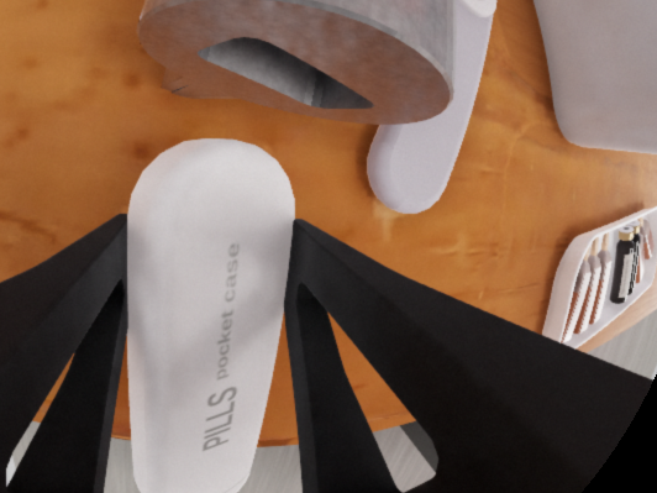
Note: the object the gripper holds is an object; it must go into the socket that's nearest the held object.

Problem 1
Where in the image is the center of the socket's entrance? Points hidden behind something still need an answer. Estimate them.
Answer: (291, 80)

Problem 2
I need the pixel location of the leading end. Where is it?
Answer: (219, 138)

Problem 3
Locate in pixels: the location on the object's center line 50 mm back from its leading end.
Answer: (205, 351)

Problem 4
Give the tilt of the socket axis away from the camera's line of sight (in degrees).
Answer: 73°

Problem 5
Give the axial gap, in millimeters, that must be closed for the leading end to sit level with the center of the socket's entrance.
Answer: 15.1 mm

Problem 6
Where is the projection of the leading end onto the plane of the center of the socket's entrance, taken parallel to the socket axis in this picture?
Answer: (235, 70)

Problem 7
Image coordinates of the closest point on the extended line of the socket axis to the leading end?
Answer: (276, 151)

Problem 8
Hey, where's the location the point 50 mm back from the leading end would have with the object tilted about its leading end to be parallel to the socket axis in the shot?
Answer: (164, 353)

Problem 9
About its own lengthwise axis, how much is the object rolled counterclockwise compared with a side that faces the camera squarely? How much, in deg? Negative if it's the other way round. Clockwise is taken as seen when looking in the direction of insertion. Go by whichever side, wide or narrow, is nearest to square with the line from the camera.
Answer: -33

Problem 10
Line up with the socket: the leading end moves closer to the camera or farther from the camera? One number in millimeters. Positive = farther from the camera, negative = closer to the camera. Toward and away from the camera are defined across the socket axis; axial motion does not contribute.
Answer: -2.1

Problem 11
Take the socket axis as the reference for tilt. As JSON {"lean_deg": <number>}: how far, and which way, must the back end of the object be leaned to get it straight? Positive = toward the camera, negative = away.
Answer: {"lean_deg": 5}

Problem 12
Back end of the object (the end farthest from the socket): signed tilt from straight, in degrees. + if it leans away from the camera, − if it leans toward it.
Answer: 5°

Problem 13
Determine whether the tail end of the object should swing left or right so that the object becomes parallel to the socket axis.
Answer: left

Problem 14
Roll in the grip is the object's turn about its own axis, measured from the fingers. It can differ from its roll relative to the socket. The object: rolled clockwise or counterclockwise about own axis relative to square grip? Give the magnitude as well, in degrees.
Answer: clockwise, 29°
